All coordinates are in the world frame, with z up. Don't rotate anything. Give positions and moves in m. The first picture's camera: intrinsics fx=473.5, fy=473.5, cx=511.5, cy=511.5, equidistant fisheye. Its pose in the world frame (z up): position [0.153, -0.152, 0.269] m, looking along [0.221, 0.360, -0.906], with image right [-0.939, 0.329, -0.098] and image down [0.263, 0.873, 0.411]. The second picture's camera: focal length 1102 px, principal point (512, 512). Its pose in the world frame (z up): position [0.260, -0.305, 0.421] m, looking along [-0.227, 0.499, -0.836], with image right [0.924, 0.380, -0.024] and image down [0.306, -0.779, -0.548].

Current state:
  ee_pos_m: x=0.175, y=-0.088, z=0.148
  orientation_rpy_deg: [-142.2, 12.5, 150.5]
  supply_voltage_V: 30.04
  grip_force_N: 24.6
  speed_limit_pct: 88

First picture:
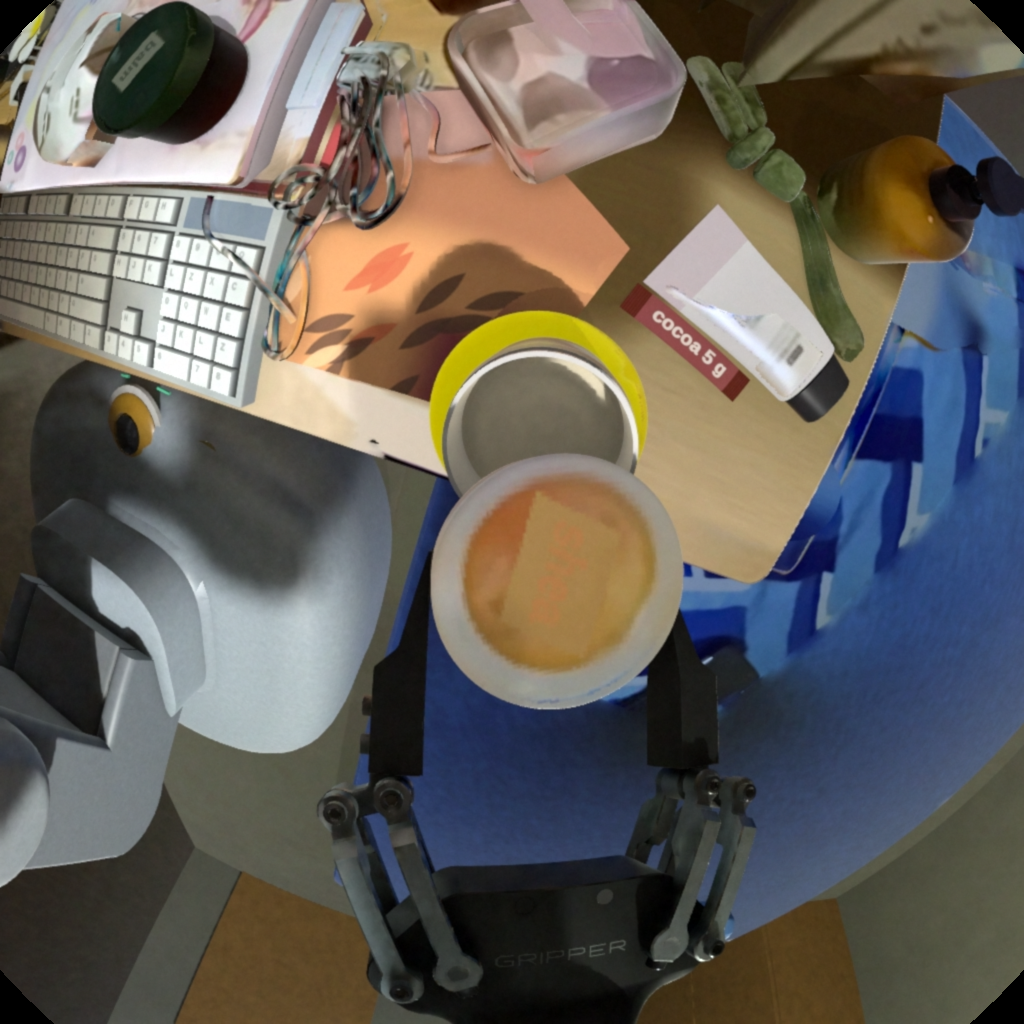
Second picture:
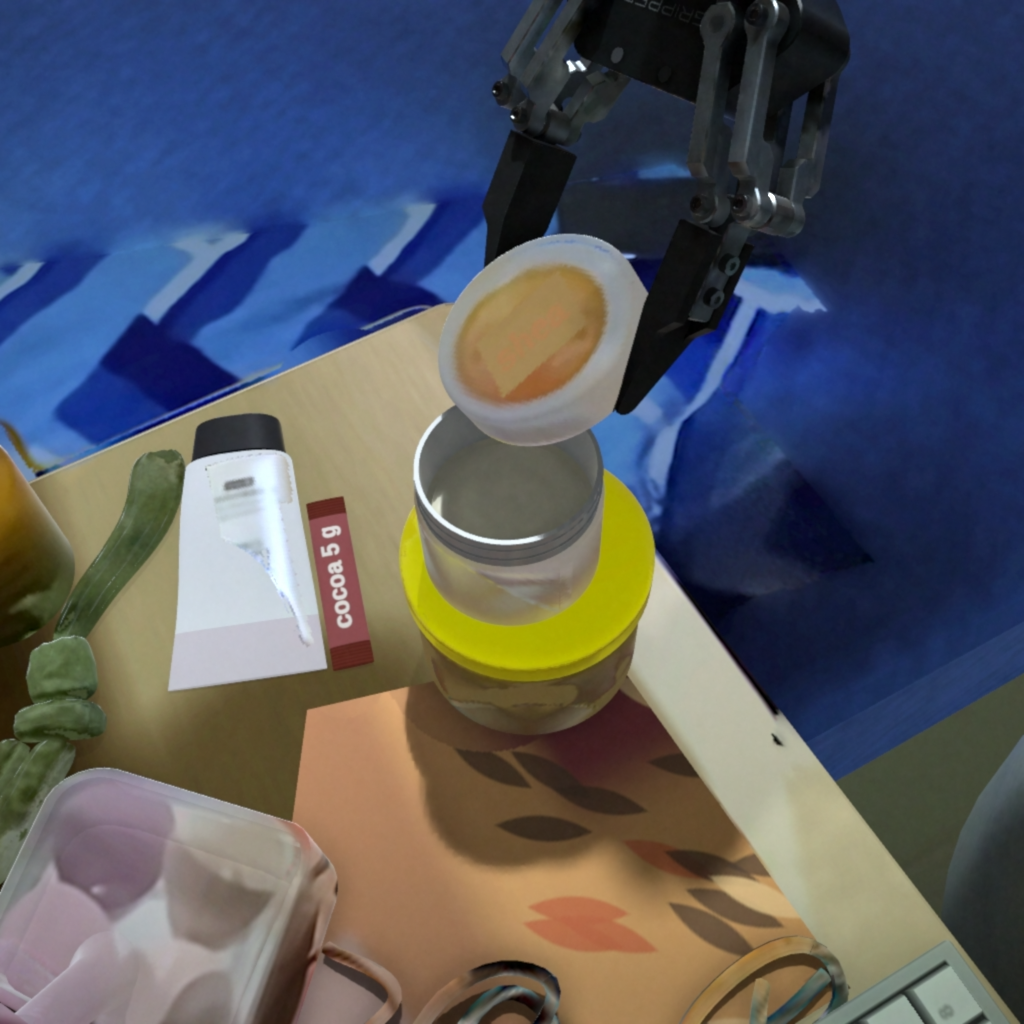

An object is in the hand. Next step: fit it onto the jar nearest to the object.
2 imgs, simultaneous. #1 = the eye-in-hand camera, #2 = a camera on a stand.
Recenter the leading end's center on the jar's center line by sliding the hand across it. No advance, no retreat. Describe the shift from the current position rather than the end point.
x=-0.005, y=-0.030, z=0.000

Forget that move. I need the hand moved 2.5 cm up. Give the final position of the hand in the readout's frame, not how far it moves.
x=0.175, y=-0.088, z=0.173
